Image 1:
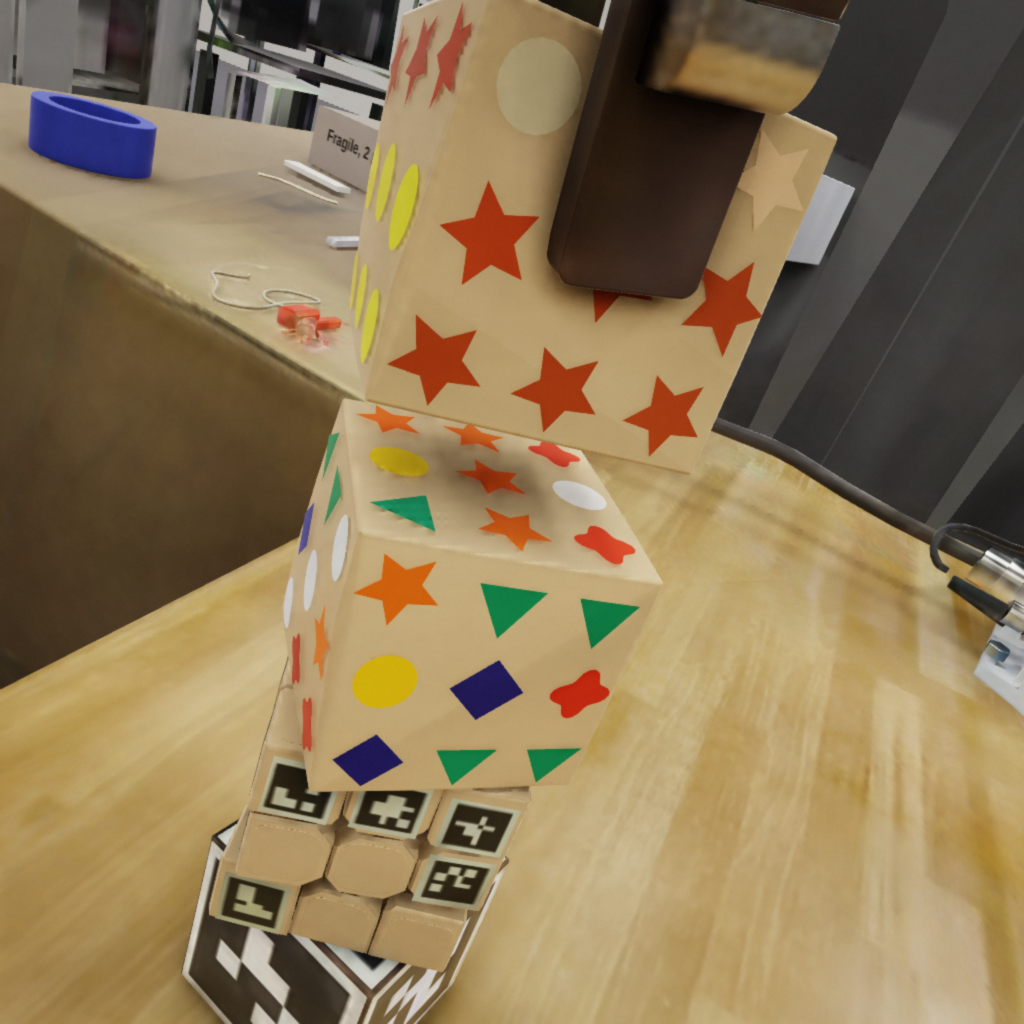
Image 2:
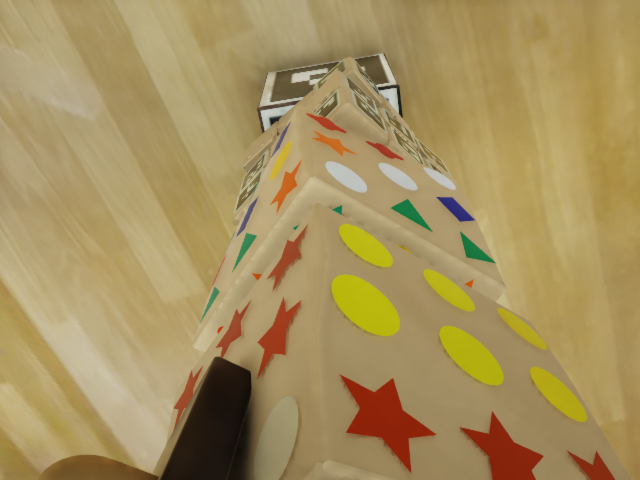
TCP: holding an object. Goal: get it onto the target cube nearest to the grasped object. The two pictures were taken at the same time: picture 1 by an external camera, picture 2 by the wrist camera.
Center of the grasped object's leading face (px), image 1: [501, 391]
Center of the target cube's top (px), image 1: [492, 477]
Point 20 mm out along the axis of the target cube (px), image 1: [524, 386]
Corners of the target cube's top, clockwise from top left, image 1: [344, 392], [580, 443], [668, 579], [360, 529]
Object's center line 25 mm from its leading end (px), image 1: [543, 256]
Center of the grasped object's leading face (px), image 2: [352, 355]
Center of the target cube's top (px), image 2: [345, 322]
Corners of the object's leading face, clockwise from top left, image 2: [315, 196], [534, 318], [378, 469], [174, 389]
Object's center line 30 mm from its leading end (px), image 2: [371, 474]
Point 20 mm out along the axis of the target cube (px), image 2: [349, 377]
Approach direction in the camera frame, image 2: [-0.01, -0.49, 0.87]
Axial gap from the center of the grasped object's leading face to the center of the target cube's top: 18.9 mm
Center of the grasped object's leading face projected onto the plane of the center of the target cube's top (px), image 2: [347, 303]
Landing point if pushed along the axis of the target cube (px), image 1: [471, 479]

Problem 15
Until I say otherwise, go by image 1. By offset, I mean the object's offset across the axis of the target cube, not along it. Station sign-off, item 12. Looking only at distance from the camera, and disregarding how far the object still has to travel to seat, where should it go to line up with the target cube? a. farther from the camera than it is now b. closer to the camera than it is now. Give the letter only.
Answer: a

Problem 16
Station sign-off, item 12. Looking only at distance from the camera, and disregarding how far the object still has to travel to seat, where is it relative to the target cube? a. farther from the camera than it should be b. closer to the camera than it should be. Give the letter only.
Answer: b

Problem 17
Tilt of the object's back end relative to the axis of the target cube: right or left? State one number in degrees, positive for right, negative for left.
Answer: -1

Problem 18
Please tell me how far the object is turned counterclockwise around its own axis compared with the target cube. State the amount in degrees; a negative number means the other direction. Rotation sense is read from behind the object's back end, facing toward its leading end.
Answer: -1

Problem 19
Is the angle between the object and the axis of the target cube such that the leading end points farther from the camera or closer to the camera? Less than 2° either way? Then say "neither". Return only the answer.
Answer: Closer

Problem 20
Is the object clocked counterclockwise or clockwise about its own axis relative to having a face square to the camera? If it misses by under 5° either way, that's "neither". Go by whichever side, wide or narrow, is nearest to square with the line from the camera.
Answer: Counterclockwise

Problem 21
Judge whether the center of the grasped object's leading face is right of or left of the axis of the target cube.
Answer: Left

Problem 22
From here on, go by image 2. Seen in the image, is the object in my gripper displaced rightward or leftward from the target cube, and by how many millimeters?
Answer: Rightward, 0.9 mm

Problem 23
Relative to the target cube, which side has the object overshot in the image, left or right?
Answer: Right

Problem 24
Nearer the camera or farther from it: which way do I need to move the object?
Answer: Farther from it.

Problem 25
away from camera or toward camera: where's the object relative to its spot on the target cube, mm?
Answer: toward camera, 5.4 mm
